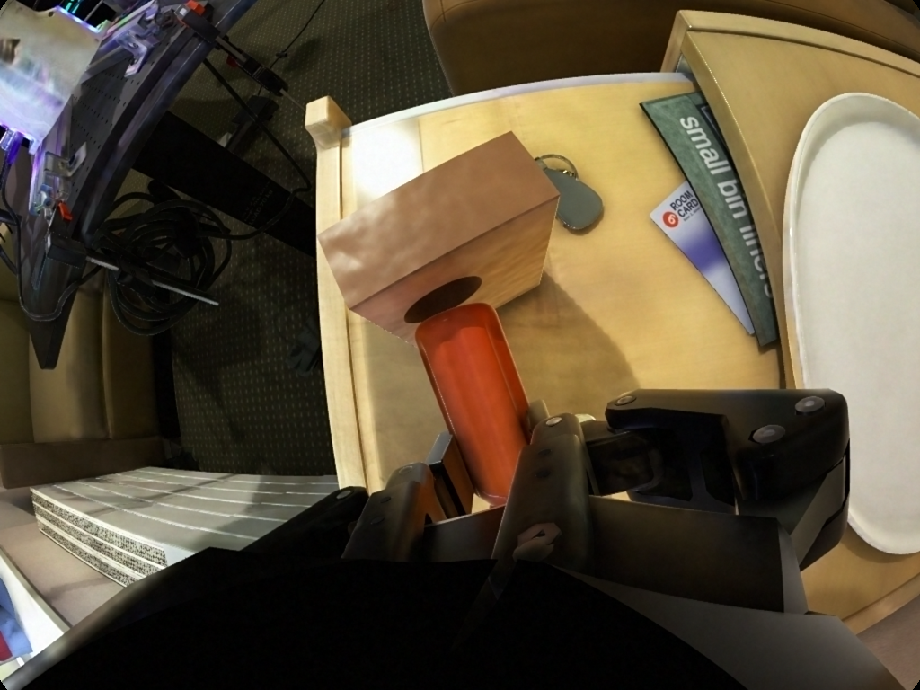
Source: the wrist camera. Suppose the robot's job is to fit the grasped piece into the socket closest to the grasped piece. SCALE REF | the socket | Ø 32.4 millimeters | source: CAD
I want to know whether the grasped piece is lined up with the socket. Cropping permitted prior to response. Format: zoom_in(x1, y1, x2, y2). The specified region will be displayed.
zoom_in(320, 170, 610, 460)
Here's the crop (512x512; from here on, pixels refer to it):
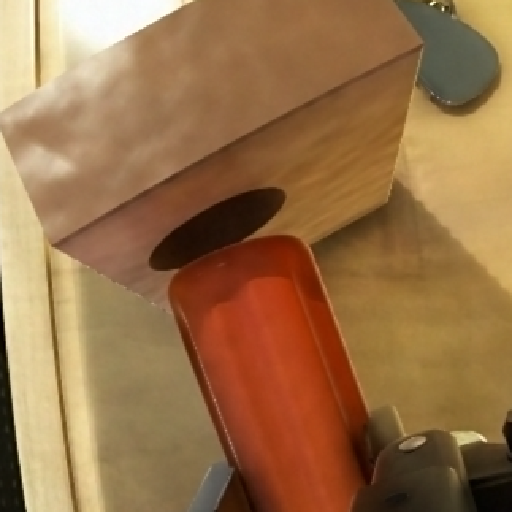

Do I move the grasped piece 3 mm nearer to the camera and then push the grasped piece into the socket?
Not yet. That move goes the wrong way. Swing the grasped piece's rear end 9° to the right and 6° nearer to the camera, pivoting on its leading end. Move the grasped piece 3 mm further from the camera. Then slide it straight in.
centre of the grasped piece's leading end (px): (231, 254)
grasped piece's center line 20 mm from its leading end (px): (264, 347)
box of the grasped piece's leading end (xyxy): [167, 228, 294, 278]
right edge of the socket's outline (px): (286, 194)
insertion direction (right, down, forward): [-0.47, -0.87, 0.18]
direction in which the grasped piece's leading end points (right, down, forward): [-0.33, -0.94, 0.08]
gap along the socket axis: 7 mm
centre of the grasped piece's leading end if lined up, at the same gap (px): (233, 258)
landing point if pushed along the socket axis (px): (216, 226)
